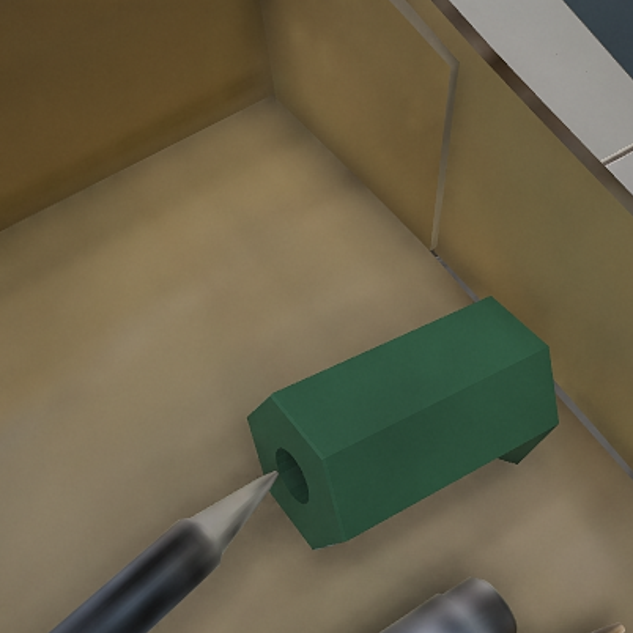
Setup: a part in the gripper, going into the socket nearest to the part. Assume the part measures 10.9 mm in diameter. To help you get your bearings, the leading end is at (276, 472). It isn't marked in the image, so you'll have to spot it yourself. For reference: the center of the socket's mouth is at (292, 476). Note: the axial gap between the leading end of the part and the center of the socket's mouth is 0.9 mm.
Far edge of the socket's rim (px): (282, 480)
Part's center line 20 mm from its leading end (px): (201, 540)
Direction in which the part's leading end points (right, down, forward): [0.65, -0.56, 0.52]
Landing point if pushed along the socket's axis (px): (280, 470)

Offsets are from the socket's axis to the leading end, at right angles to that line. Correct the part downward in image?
Yes

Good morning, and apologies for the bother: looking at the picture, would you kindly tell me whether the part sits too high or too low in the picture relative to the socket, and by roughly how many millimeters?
Too high, by 1.9 mm

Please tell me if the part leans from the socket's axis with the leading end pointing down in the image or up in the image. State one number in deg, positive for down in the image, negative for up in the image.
-14

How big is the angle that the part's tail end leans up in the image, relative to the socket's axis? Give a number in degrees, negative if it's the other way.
-14

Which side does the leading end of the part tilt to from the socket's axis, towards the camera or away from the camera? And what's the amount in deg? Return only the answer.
7° away

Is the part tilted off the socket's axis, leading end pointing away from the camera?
Yes

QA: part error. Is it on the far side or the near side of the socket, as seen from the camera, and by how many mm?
Far side, 4.5 mm

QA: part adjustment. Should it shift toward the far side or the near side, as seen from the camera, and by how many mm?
Near side, 4.5 mm
